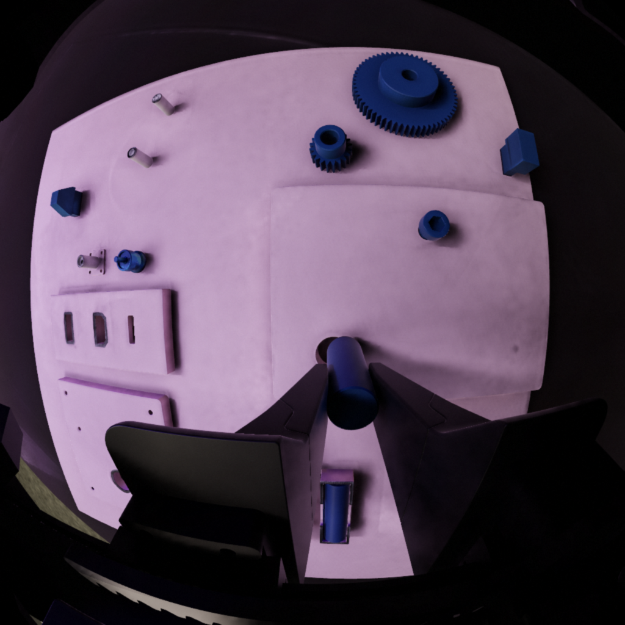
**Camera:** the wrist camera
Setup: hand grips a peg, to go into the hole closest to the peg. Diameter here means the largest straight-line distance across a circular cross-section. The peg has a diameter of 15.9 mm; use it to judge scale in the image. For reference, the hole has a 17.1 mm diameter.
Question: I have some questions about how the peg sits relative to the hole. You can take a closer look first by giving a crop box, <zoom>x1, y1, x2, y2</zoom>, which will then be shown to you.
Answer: <zoom>290, 320, 420, 450</zoom>
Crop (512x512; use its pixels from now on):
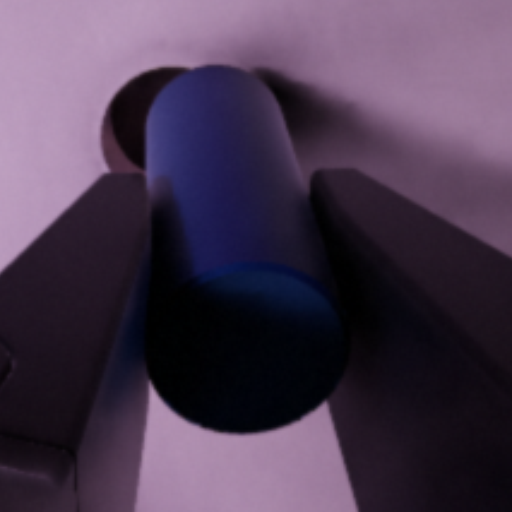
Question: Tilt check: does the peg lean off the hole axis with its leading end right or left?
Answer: left
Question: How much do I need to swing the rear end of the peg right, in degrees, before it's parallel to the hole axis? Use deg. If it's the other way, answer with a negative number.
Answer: -3
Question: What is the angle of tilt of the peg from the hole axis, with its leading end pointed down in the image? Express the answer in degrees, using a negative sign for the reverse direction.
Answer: -9
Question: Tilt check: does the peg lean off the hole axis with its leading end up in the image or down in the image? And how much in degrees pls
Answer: up, 9°
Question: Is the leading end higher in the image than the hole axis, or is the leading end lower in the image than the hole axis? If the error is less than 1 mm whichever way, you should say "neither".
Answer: higher
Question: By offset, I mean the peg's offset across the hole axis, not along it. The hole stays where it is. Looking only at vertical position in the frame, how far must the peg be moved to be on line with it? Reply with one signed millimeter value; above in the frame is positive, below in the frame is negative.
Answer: -2 mm
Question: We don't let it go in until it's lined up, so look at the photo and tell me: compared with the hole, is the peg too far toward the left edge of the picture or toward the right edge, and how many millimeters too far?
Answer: Toward the right edge, 5 mm
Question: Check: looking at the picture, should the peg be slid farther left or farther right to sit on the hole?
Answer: Farther left
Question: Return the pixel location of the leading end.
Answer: (214, 128)
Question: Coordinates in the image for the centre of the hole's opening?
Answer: (173, 137)
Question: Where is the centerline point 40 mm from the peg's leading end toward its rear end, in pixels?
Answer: (240, 296)
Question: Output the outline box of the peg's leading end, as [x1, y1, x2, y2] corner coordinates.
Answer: [146, 63, 282, 191]
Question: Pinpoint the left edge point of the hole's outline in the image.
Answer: (101, 136)
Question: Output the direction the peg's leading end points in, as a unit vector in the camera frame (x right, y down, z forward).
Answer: [0.05, -0.22, 0.97]
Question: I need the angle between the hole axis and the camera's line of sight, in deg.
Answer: 12°
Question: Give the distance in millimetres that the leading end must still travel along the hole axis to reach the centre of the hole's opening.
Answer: Hard to tell when looking along the axis: about 0 to 8 mm. A side view would settle it.
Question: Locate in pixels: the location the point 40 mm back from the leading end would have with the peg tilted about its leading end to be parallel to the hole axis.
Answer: (219, 227)
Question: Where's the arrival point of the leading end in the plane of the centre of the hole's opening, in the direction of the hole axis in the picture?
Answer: (214, 121)
